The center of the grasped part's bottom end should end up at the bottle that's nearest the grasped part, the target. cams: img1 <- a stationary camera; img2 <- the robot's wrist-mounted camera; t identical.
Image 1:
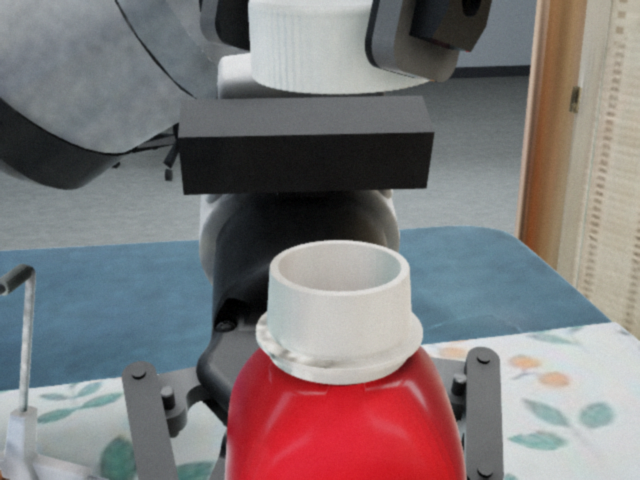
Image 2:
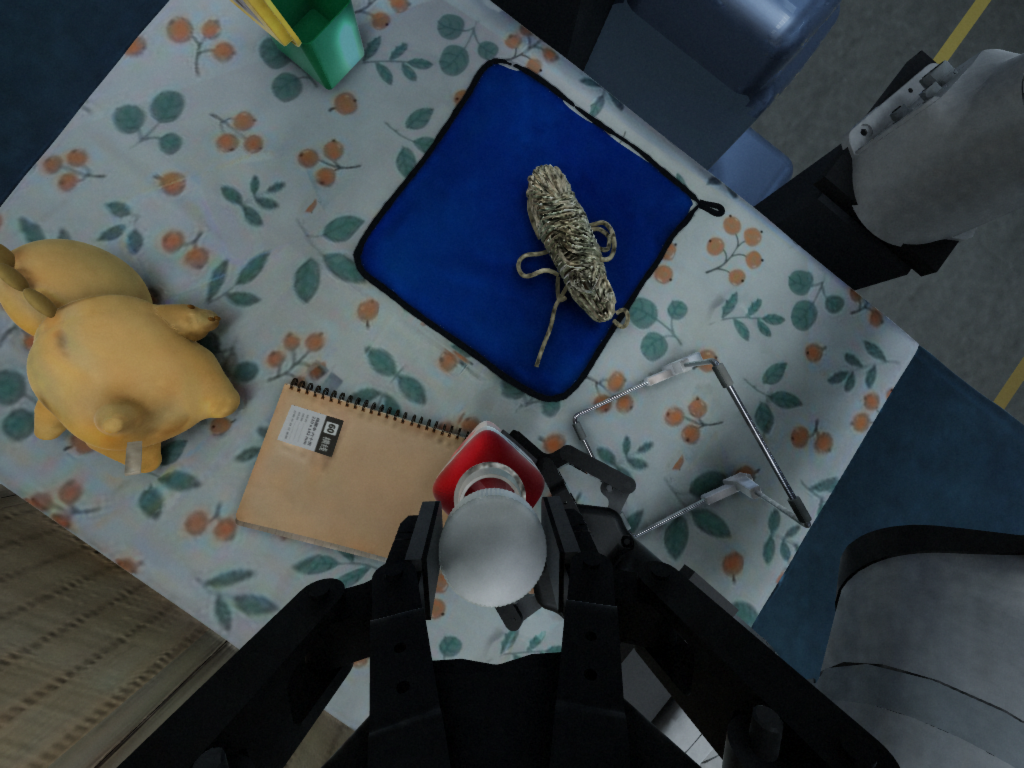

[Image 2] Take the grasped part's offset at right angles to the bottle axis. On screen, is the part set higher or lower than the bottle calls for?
lower
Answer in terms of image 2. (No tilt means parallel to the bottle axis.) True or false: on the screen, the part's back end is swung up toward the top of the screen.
True
